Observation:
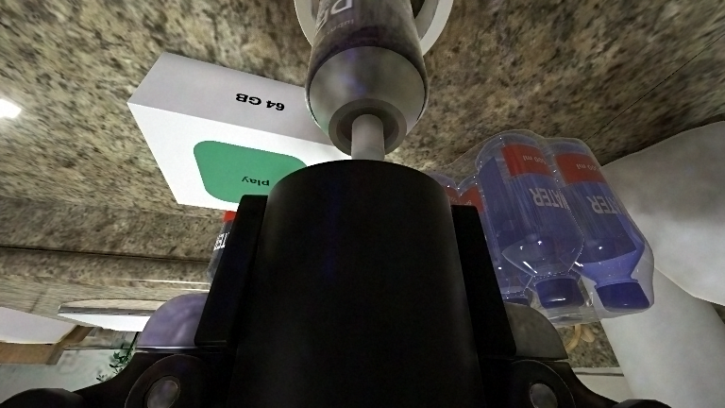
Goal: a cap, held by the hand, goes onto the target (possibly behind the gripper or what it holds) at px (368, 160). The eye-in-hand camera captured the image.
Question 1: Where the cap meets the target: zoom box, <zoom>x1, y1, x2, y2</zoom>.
<zoom>230, 90, 520, 380</zoom>
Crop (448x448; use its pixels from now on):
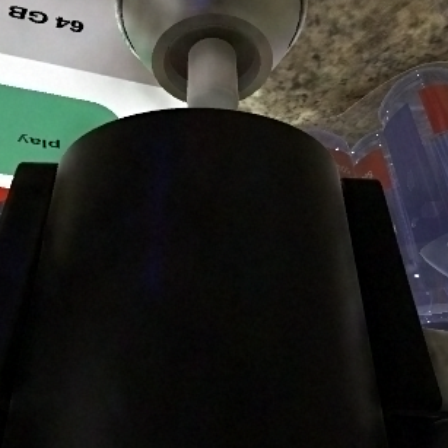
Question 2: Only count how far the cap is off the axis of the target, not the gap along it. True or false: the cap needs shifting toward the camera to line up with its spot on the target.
False
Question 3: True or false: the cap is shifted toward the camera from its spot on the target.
True
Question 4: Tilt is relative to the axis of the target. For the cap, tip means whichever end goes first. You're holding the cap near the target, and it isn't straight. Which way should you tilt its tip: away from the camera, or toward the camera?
away
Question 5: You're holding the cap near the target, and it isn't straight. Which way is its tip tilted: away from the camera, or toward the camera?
toward
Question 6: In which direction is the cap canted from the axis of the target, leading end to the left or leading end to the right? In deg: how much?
0°
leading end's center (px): (198, 192)
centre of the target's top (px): (213, 108)
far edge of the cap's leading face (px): (200, 240)
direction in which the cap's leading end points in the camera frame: [0.00, -0.87, 0.49]
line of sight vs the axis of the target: 48°
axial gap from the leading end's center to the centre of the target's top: 24.4 mm
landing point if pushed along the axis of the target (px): (198, 97)
